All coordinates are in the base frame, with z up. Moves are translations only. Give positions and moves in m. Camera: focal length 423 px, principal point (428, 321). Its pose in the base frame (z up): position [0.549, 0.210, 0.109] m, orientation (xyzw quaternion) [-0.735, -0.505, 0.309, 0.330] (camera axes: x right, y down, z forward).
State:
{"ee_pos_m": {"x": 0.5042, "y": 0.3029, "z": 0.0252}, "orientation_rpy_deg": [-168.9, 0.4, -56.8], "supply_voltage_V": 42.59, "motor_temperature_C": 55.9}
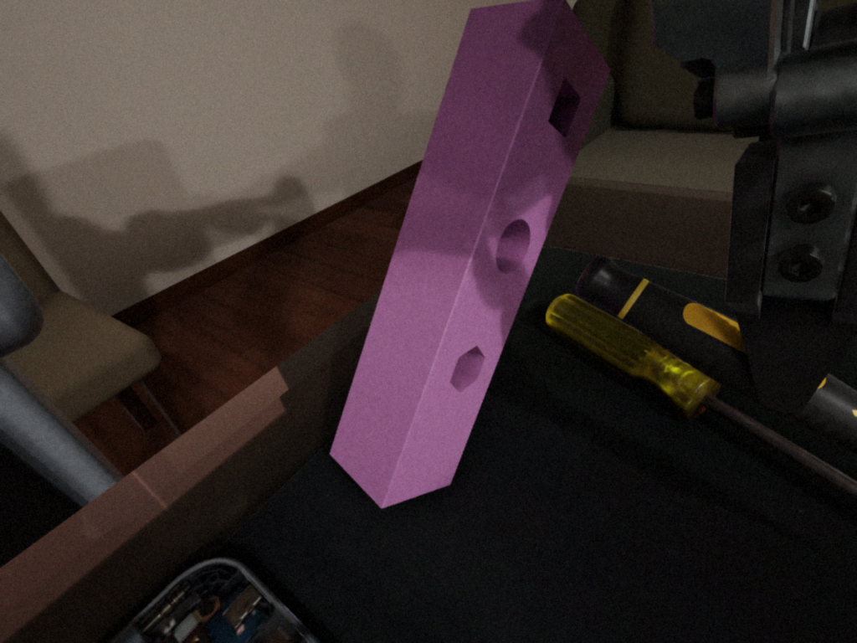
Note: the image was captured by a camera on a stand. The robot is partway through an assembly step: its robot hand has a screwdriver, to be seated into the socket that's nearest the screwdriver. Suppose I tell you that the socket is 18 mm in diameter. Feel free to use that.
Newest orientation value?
[-168.9, 0.4, -56.8]
